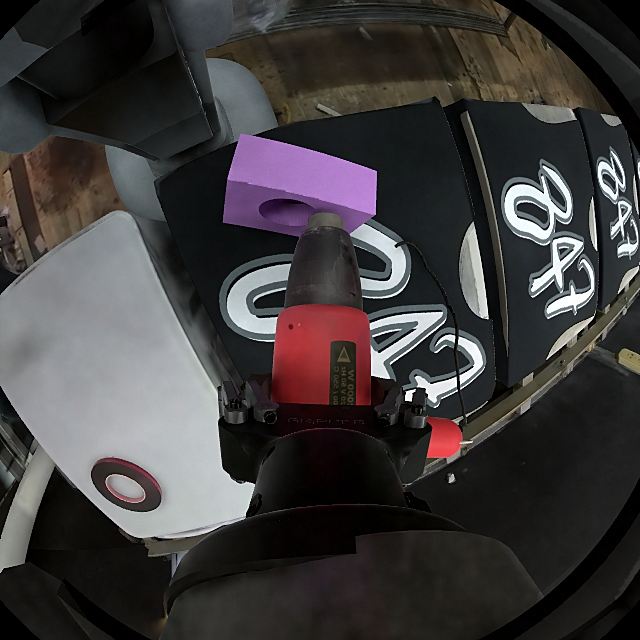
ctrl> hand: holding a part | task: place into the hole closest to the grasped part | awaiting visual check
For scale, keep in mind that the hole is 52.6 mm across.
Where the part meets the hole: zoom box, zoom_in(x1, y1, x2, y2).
zoom_in(210, 140, 470, 400)
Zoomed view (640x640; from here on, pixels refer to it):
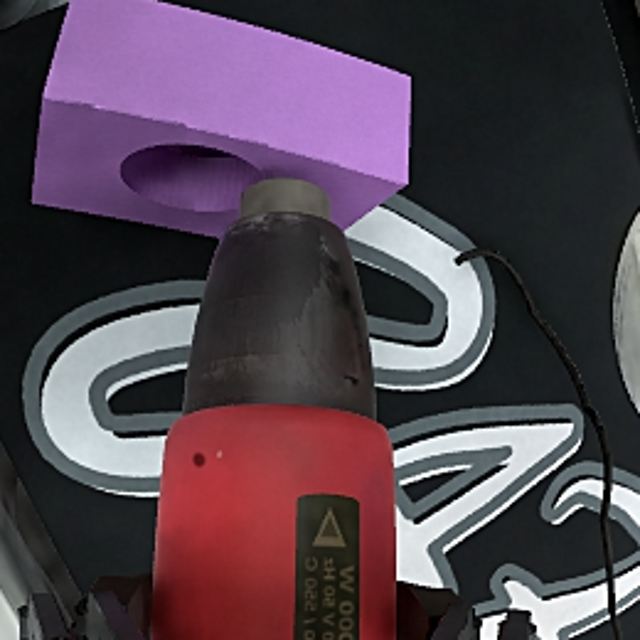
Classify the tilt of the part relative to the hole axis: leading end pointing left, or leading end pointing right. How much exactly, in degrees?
3° left
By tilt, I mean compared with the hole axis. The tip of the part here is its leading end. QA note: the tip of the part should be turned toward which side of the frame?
Right
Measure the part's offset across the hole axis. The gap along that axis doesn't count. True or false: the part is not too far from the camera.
True
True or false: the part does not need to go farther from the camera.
False
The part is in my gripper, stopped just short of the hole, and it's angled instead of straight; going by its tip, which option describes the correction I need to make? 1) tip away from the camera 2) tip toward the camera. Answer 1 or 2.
2
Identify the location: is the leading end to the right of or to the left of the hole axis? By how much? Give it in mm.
33 mm right
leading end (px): [284, 200]
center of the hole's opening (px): [192, 180]
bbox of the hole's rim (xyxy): [119, 144, 266, 211]
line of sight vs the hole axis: 64°
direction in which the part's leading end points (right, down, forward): [0.03, -0.98, 0.19]
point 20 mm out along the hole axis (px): [185, 231]
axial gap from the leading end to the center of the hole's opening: 5 mm
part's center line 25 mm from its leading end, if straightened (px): [278, 266]
